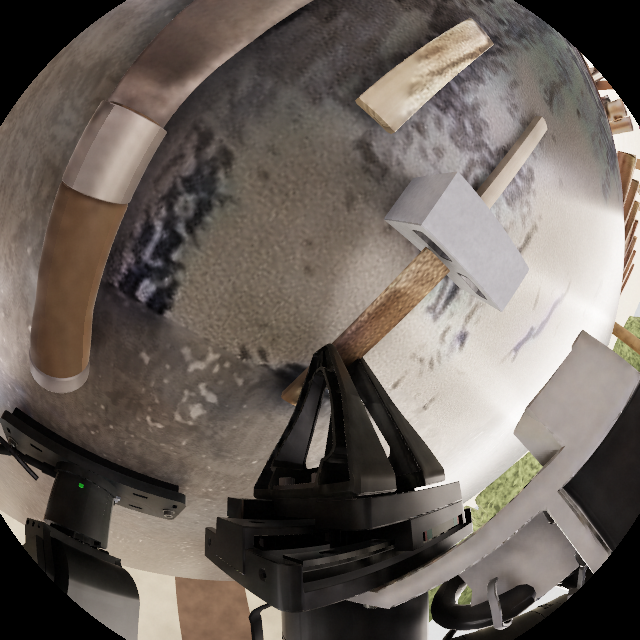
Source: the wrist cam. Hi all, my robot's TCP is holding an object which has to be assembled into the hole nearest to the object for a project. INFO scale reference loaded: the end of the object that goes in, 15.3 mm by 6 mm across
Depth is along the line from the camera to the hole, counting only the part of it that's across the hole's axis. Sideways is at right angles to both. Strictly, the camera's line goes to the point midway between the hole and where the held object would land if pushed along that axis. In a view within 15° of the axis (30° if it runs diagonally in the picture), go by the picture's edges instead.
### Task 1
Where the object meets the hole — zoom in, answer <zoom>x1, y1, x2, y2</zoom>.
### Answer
<zoom>300, 190, 470, 360</zoom>
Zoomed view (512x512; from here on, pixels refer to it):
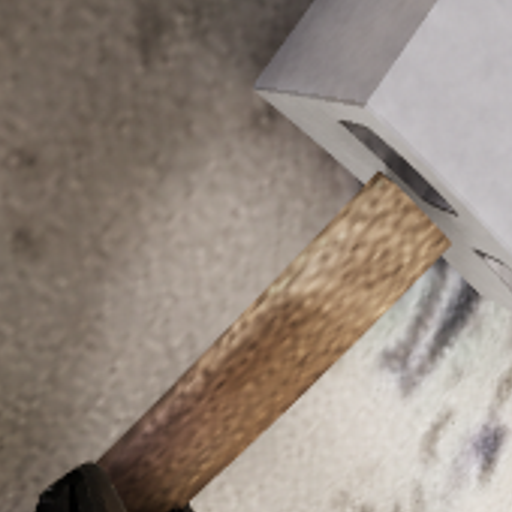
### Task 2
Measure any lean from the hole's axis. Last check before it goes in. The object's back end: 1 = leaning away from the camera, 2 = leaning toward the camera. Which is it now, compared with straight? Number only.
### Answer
1
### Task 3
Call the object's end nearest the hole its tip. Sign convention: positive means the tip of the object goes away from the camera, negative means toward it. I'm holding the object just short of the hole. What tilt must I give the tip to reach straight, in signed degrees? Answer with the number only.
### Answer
9.4
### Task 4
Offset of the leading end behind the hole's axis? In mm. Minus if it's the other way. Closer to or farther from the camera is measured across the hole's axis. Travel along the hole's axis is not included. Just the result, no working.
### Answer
+4.6
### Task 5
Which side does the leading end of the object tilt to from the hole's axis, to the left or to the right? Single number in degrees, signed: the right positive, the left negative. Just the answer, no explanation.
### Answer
+7.7
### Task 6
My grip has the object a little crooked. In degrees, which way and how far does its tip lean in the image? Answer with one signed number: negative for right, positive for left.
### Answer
-7.7°
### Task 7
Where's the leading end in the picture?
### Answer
(417, 207)
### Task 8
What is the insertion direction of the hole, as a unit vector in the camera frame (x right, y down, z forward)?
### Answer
[0.56, -0.78, -0.28]
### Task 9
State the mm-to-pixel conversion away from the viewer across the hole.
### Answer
1.5
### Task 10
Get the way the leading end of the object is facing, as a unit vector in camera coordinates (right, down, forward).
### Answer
[0.60, -0.67, -0.45]
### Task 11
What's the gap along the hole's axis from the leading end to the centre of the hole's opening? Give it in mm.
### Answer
2.3 mm
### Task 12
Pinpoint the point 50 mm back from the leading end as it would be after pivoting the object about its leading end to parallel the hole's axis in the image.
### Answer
(214, 476)
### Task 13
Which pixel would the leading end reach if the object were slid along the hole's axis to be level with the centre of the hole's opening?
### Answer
(426, 194)
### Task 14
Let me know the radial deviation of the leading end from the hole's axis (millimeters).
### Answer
6.8 mm
